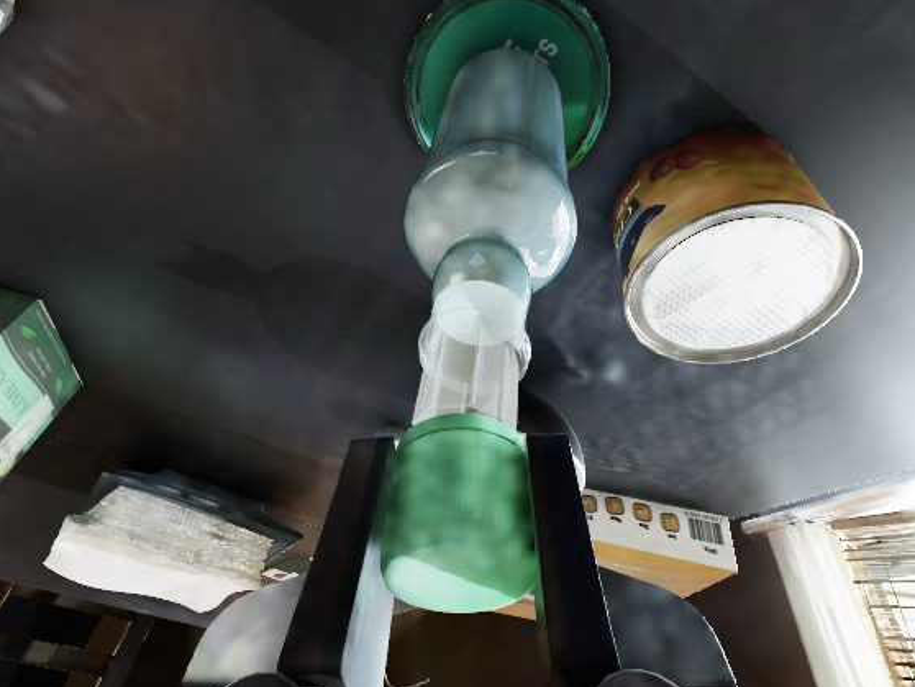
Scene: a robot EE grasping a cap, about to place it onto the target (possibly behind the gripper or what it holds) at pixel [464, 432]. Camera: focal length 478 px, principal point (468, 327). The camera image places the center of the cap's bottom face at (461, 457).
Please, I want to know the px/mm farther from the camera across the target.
2.7

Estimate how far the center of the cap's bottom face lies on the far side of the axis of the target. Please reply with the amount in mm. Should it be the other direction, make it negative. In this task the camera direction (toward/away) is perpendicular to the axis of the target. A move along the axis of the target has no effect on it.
+0.5

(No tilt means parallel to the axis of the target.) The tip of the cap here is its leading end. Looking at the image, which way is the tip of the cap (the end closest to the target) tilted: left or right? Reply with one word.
left

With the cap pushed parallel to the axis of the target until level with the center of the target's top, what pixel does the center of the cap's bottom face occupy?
(464, 433)

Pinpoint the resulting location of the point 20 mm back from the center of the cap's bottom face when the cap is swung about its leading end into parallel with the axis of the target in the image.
(447, 570)

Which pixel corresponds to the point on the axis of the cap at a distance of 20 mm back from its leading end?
(459, 563)

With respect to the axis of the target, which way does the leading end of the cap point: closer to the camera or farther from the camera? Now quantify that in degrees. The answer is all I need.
farther, 10°

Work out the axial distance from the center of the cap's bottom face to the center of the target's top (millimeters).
5.1 mm

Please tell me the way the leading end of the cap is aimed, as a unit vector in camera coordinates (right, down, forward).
[0.00, -0.60, 0.80]

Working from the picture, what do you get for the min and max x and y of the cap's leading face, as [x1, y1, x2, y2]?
[395, 412, 526, 495]
